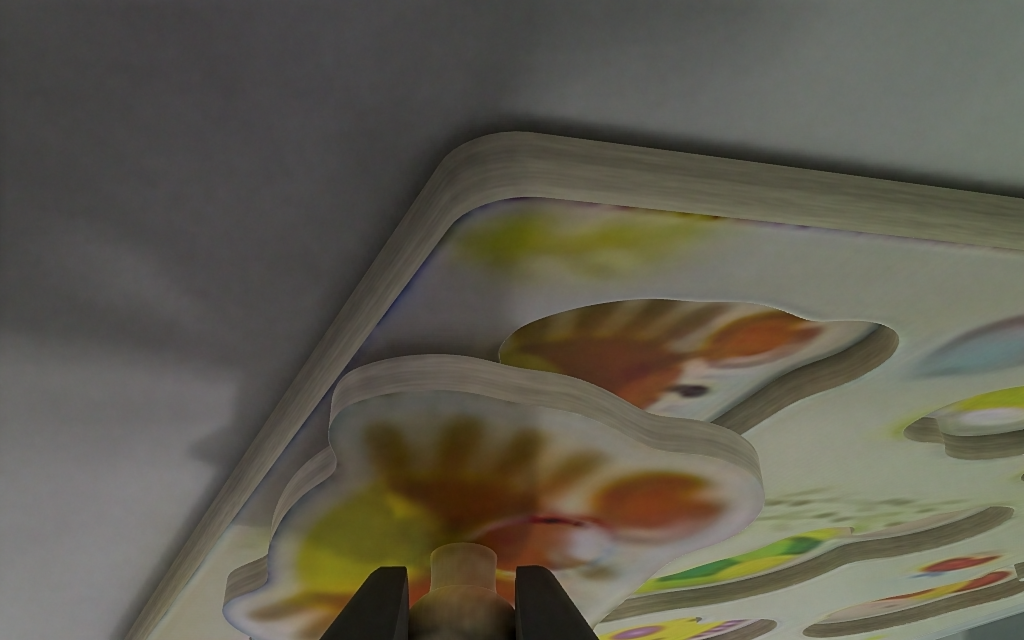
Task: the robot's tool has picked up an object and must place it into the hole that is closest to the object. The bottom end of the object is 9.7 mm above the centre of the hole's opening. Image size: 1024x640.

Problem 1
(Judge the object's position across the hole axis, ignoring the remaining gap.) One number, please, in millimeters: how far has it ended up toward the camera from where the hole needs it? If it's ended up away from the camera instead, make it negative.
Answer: +1.2 mm
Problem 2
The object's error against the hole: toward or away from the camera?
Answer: Toward
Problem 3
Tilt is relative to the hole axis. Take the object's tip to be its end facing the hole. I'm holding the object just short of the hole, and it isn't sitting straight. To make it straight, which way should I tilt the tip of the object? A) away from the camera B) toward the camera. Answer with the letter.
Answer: B
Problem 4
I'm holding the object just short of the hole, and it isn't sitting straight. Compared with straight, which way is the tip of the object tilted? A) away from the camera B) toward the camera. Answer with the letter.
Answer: A
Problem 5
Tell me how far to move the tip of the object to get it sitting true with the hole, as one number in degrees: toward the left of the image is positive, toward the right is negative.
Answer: 7°
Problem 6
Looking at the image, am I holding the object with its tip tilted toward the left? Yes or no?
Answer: No
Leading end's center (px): [476, 533]
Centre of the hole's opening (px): [611, 427]
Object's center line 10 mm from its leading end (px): [475, 622]
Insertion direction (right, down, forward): [-0.14, -0.90, 0.42]
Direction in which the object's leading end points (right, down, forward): [-0.01, -0.78, 0.62]
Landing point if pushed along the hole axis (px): [465, 446]
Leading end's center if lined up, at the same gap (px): [627, 512]
